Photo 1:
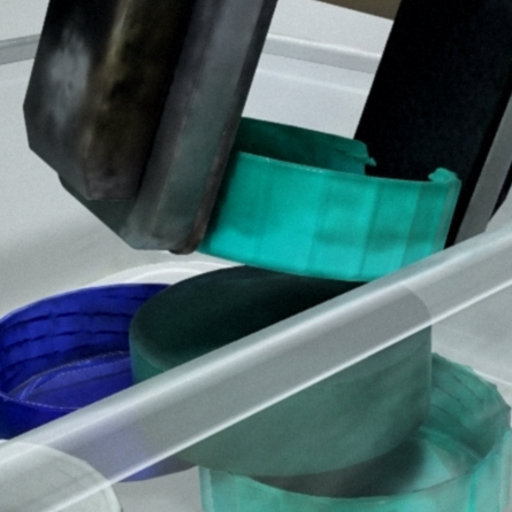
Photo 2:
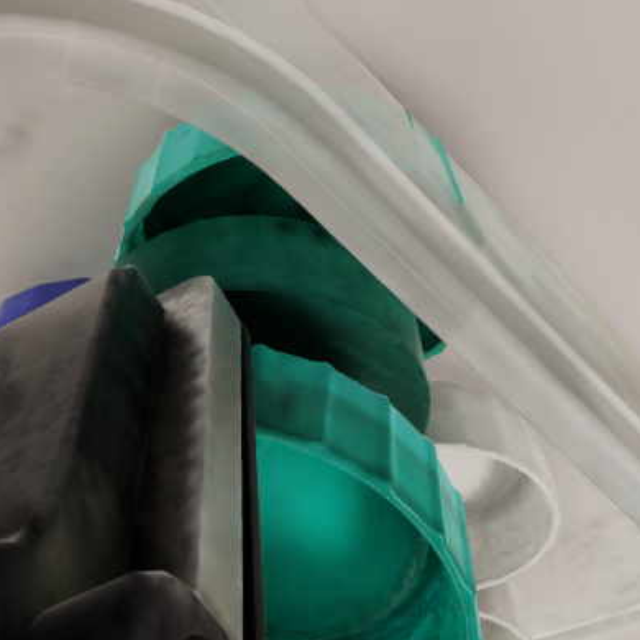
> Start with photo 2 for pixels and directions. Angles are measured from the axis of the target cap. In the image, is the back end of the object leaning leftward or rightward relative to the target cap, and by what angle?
Leftward, 9.1°

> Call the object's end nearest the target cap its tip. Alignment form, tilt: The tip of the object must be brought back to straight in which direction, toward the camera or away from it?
The tip must be brought back 13.6° toward the camera.

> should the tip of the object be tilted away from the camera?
no
